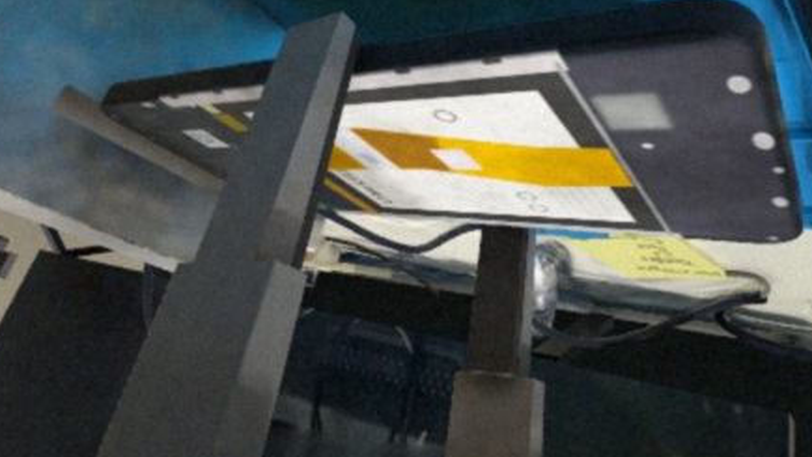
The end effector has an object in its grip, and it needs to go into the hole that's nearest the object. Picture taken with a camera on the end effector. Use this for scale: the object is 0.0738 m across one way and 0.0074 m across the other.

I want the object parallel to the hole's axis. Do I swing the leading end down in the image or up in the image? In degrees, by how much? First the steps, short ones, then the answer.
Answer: Leading end at [197, 154]
50 mm back along its center line: [304, 153]
If it were straight, that would be at [303, 153]
The difference has a component of 0.1 px down in the image
At about 3.67 px/mm, that's 0.1 / 3.67 = 0.0 mm
Its back end leans asin(0.0 / 50) = 0° that way
Final answer: 0°

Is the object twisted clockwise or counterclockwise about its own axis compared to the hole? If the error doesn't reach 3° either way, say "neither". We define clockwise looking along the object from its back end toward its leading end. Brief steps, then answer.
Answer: Across its leading end, its midline runs from [192, 164] to [202, 144]
Matched to the hole, that would run from [192, 164] to [202, 144]
So it's rolled about 0°
Final answer: neither

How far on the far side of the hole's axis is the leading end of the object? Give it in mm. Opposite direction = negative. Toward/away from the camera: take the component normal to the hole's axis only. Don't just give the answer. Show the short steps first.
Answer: Leading end at [197, 154], hole at [169, 155]
Gap along the axis ≈ 9.0 mm
Pushed straight in, it lands at [181, 154]
Its miss has a component of 12.8 px away from the camera
Scale that way ≈ 2.83 px/mm
Offset = 12.8 / 2.83 = 4.5 mm
Final answer: 4.5

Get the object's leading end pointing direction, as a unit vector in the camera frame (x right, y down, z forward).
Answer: [-0.81, 0.03, 0.59]

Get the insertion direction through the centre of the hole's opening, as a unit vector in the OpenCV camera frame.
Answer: [-0.80, 0.03, 0.59]

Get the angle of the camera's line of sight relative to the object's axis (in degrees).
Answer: 33

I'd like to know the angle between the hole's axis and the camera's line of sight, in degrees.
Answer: 30

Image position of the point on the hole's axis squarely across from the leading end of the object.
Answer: [184, 155]

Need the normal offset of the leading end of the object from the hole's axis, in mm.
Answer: 4.5
